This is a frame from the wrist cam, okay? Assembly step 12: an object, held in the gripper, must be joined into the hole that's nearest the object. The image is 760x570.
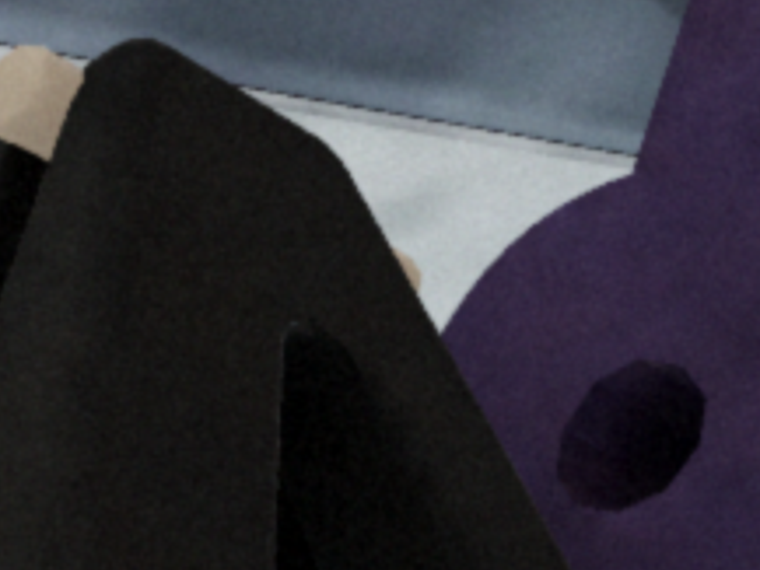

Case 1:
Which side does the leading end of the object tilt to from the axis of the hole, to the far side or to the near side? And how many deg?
Near side, 1°

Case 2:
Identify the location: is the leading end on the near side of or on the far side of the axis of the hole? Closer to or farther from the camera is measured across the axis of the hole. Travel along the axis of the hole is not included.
Far side

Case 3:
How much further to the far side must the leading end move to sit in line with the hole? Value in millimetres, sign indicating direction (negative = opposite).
-3.9
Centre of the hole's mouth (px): [630, 434]
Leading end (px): [388, 294]
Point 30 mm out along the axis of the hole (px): [261, 223]
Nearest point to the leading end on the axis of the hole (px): [437, 324]
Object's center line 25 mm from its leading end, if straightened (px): [36, 93]
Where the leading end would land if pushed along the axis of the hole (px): [580, 405]
